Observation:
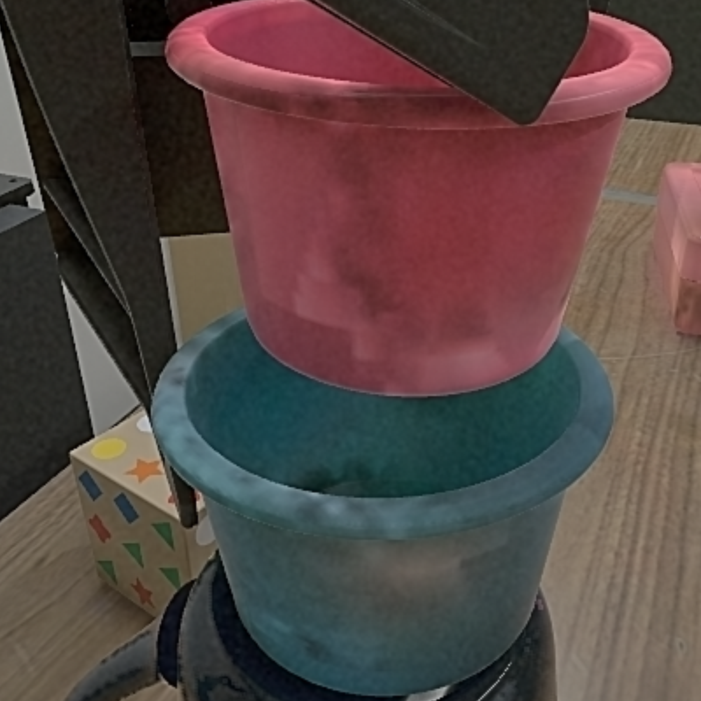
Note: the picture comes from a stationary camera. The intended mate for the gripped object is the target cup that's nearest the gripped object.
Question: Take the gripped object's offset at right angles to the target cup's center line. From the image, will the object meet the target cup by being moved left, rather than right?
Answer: Yes
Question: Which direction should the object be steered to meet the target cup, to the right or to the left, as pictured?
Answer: It should be steered to the left.
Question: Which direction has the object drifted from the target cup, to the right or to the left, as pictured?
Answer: It has drifted to the right.
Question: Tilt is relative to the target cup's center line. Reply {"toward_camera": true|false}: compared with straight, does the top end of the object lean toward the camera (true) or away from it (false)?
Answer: {"toward_camera": true}
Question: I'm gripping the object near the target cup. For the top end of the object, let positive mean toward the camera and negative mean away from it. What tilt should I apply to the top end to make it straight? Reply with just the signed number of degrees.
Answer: -2
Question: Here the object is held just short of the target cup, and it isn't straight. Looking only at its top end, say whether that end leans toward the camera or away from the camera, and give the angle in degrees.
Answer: Toward the camera, 2°
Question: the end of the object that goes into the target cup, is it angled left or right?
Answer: left
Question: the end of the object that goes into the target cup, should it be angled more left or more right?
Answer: right
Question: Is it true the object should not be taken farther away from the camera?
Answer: Yes
